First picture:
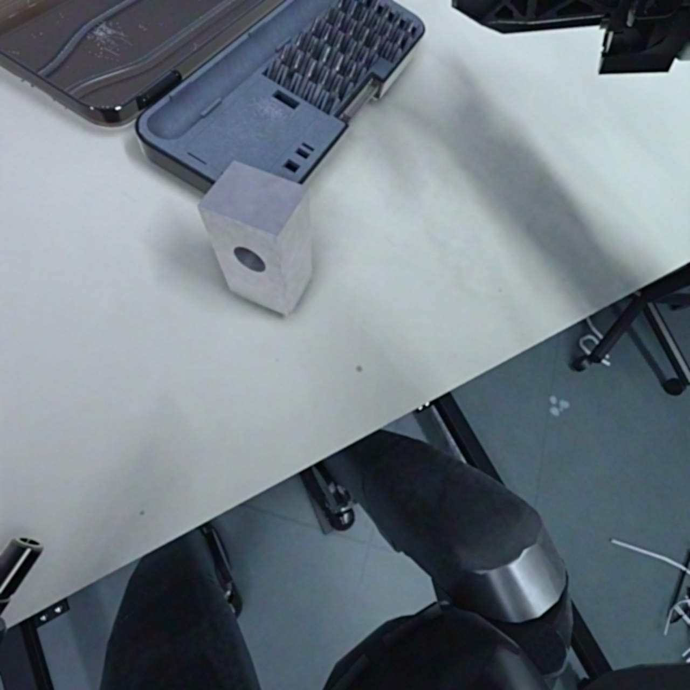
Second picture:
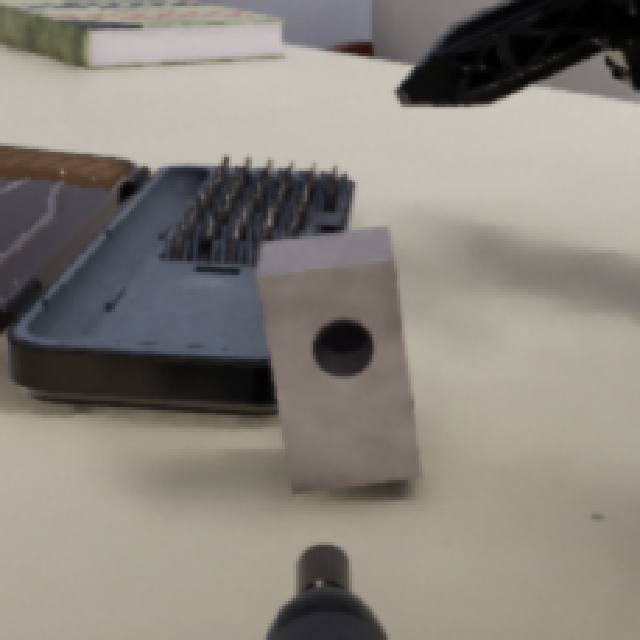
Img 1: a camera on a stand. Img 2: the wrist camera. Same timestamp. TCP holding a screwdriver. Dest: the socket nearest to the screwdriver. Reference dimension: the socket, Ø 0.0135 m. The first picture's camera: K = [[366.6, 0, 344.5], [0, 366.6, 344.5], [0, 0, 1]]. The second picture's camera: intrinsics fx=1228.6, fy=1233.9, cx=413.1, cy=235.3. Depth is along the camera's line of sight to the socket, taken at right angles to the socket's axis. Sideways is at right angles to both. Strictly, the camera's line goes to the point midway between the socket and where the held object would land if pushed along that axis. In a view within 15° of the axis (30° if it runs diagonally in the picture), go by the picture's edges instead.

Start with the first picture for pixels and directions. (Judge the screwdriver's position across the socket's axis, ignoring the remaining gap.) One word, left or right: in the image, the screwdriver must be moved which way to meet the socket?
right
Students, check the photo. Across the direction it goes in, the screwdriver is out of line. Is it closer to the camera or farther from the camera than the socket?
Closer
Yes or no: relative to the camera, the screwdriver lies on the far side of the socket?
No
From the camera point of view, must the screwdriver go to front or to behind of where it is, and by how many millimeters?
To behind, 6.4 mm
